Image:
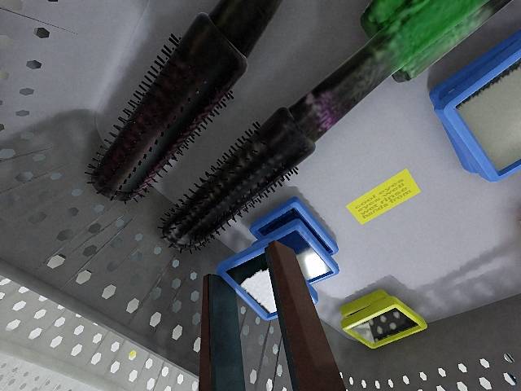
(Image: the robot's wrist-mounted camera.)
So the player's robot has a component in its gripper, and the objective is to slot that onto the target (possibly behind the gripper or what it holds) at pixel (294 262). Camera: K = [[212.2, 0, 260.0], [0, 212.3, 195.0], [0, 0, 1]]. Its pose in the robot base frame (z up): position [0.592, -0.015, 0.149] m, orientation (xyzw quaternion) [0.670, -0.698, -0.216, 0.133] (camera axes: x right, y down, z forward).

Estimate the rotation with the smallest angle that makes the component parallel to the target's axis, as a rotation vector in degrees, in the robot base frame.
[2, -2, 0]

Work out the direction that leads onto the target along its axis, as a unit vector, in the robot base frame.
[0.00, 0.00, -1.00]

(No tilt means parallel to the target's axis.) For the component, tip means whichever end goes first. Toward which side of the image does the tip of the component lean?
Right

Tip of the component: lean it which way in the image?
Left

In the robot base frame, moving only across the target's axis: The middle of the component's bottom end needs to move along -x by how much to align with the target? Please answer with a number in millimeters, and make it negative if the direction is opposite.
2.7

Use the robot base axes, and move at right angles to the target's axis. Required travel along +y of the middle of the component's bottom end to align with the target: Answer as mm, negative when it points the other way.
-17.4

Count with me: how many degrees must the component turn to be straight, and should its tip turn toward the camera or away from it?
2 degrees, toward the camera.

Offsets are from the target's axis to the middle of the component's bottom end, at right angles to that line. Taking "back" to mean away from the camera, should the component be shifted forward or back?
back

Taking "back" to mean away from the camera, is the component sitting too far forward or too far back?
too far forward
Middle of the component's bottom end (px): x=268, y=278
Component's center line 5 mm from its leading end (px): x=267, y=284
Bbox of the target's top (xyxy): [248, 223, 340, 293]
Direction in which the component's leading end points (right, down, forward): [0.14, -0.45, 0.88]
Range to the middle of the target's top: 15.7 cm
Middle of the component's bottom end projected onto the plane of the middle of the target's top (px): x=269, y=258
